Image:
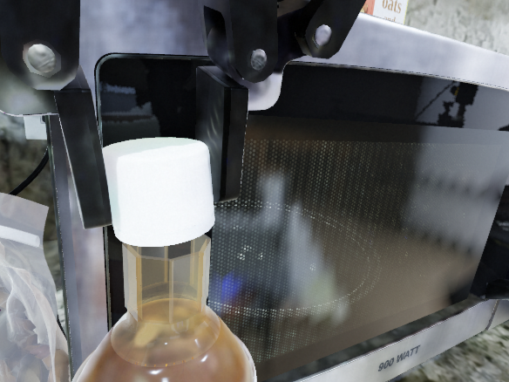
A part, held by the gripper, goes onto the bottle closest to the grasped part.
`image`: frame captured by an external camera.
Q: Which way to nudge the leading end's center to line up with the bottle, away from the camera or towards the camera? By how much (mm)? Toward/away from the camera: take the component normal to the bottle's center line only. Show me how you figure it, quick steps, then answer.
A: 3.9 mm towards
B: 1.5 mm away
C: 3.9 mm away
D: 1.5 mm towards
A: Leading end at (166, 224), bottle at (168, 240)
Gap along the axis ≈ 3.9 mm
Pushed straight on, it lands at (166, 235)
Its miss has a component of 5.4 px away from the camera
Scale that way ≈ 1.37 px/mm
Offset = 5.4 / 1.37 = 3.9 mm
=> A

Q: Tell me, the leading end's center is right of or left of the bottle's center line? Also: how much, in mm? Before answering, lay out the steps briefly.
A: Leading end at (166, 224), bottle at (168, 240)
Gap along the axis ≈ 3.9 mm
Pushed straight on, it lands at (166, 235)
Its miss has a component of 1.8 px left
Scale that way ≈ 3.36 px/mm
Offset = 1.8 / 3.36 = 0.5 mm
=> 0.5 mm left

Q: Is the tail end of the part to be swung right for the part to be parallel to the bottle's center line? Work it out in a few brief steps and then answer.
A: Leading end at (166, 224)
20 mm back along its center line: (159, 161)
If it were straight, that would be at (166, 161)
The difference has a component of 7.4 px left
At about 3.59 px/mm, that's 7.4 / 3.59 = 2.1 mm
Its tail end leans asin(2.1 / 20) = 6° that way, so its leading end points right
=> Yes
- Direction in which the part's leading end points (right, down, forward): [-0.01, 0.94, 0.35]
